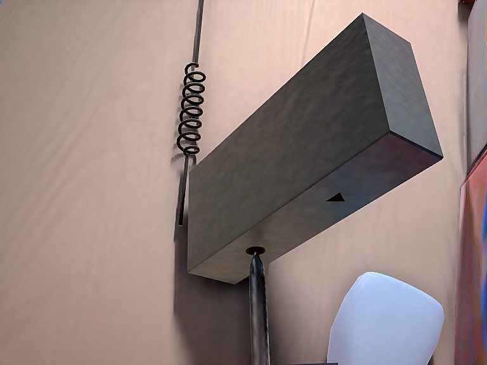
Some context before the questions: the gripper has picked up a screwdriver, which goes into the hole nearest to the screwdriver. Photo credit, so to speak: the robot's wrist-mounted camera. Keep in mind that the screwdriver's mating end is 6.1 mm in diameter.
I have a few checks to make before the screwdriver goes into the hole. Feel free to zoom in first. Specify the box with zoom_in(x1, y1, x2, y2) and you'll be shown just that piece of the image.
zoom_in(190, 220, 290, 320)
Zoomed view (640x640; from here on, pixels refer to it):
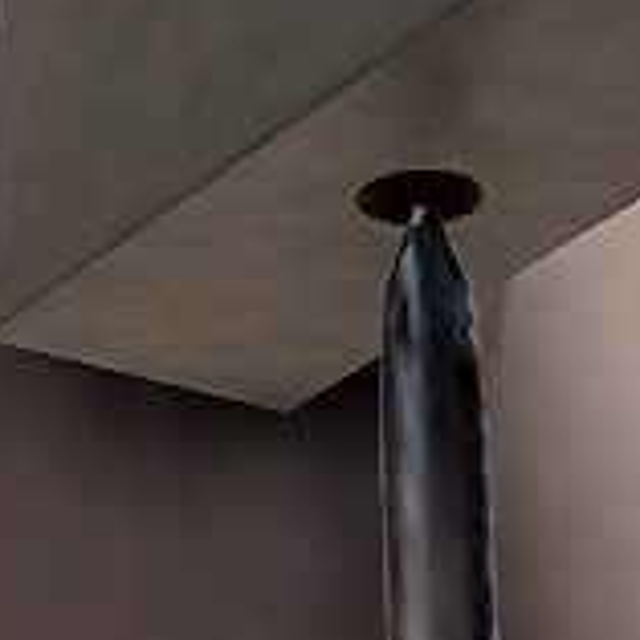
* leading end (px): x=424, y=208
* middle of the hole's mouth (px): x=419, y=197
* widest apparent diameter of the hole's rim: 127 px
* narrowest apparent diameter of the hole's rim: 56 px
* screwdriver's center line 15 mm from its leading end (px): x=434, y=435
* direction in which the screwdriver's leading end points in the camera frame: [-0.02, -0.75, 0.66]
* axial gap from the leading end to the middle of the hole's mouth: 2.3 mm
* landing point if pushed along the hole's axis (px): x=422, y=172
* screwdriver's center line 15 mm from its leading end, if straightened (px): x=438, y=451
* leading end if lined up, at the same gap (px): x=421, y=233
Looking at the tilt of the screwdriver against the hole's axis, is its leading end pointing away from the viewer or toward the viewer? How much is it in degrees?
8 deg away
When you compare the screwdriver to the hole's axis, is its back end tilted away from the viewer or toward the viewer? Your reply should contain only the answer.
toward
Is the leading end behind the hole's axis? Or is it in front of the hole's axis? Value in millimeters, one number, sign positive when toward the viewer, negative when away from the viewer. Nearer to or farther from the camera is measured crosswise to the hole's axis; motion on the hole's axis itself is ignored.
3.3
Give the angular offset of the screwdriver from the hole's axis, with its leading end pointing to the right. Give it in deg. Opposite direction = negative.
1
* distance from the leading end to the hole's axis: 3.3 mm
